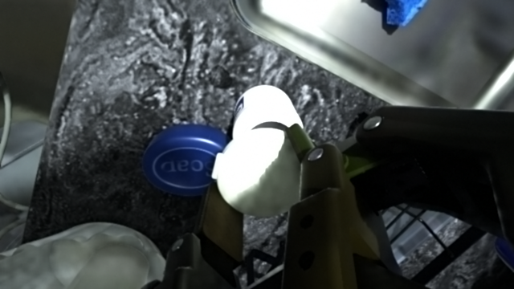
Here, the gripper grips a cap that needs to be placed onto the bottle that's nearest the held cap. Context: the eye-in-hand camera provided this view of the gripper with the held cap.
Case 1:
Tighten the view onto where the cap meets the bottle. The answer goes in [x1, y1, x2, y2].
[160, 80, 340, 260]
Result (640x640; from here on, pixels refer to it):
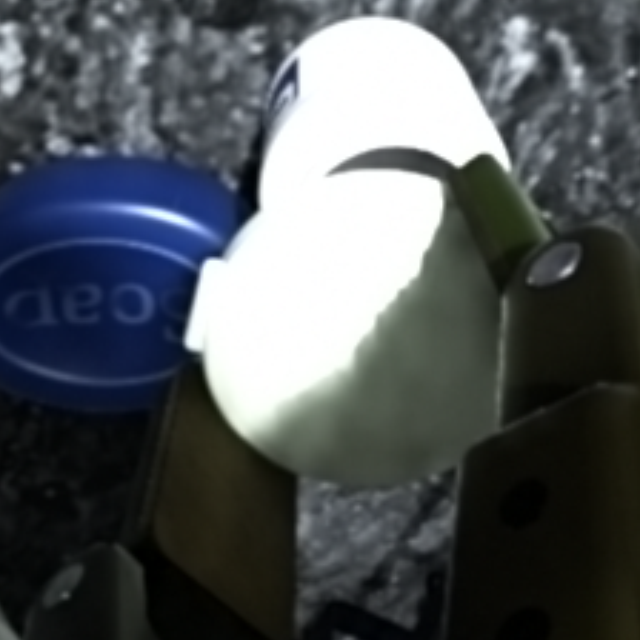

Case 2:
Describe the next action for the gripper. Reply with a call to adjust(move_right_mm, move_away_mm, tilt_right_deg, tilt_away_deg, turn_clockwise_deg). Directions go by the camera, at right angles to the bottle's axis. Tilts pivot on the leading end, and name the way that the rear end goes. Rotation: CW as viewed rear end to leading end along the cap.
adjust(5.7, 10.6, 0, 0, 0)
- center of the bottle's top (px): [393, 234]
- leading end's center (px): [371, 321]
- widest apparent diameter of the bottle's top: 209 px
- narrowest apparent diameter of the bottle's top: 187 px
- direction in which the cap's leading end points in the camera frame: [-0.05, -0.42, 0.90]
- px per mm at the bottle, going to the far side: 5.1
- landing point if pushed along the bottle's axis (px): [351, 186]
